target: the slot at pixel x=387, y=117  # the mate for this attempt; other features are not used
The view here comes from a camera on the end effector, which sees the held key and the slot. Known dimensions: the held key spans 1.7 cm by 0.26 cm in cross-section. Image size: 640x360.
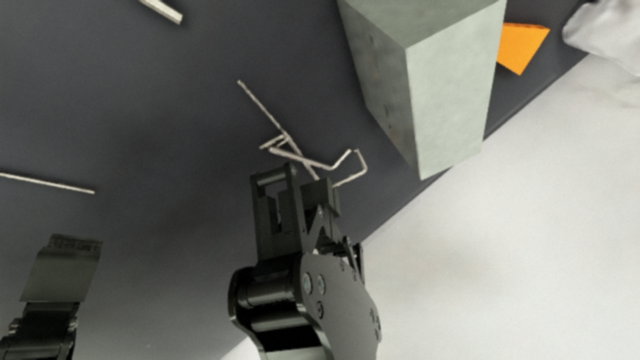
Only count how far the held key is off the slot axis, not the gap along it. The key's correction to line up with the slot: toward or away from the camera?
Away

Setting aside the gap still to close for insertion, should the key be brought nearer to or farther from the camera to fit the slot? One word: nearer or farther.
farther

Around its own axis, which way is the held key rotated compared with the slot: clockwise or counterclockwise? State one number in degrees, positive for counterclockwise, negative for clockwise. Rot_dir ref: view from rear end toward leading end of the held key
+9

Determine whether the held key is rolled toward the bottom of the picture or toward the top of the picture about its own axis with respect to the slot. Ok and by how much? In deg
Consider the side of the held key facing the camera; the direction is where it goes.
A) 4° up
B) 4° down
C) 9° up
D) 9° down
C

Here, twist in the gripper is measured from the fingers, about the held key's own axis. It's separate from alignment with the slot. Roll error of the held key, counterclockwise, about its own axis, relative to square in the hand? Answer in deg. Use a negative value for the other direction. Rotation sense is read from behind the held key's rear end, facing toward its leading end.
+8
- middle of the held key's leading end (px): [363, 159]
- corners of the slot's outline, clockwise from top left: [383, 103], [387, 107], [391, 131], [388, 127]
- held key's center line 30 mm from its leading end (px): [312, 184]
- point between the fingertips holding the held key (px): [317, 183]
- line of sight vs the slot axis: 77°
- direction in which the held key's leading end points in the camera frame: [0.88, -0.43, -0.18]
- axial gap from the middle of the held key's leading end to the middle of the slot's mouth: 24.4 mm
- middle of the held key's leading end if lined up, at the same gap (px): [349, 136]
